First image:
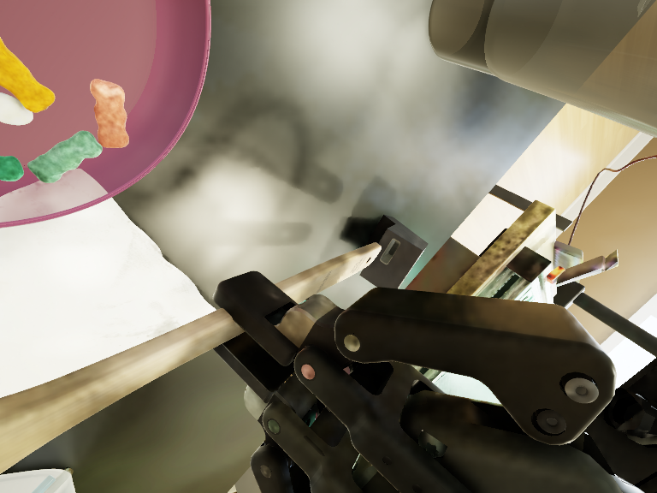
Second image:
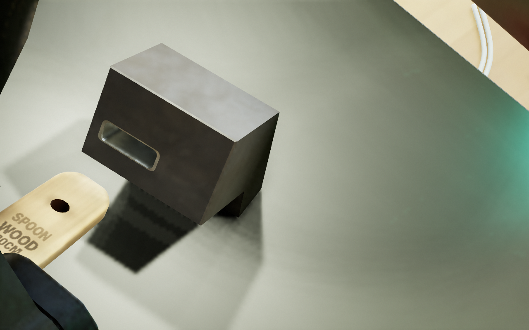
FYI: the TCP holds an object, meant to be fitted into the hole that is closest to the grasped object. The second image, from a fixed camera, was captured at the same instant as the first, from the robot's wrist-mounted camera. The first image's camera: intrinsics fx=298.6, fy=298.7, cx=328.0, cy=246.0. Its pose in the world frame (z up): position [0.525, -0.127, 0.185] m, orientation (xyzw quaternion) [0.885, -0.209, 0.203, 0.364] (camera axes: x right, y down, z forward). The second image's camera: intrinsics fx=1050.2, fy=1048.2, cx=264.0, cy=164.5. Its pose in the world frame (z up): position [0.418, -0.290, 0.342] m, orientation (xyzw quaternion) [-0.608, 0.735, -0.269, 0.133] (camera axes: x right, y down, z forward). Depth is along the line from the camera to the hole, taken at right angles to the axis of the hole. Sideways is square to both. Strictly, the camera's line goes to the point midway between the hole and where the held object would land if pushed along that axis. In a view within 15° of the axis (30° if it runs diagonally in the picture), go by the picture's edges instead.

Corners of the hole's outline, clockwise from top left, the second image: (106, 120), (158, 152), (151, 170), (99, 138)
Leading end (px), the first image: (374, 252)
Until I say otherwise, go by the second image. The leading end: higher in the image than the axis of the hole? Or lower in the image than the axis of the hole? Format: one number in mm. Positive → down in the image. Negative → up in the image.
5.8
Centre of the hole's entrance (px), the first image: (390, 251)
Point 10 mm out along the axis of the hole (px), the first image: (387, 254)
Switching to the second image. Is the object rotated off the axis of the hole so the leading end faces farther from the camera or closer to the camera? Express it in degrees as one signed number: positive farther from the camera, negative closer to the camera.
-2
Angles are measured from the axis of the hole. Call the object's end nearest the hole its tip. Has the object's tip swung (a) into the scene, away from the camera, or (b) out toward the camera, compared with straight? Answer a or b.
b
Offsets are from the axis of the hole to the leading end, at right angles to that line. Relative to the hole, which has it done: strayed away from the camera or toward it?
away
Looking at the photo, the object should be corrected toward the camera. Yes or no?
Yes
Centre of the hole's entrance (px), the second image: (128, 145)
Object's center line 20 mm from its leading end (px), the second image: (57, 212)
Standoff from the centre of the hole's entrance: 20.4 mm
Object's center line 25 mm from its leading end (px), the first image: (363, 258)
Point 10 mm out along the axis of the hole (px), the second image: (113, 154)
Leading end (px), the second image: (92, 187)
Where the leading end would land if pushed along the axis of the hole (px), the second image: (125, 167)
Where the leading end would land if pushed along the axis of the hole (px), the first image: (380, 248)
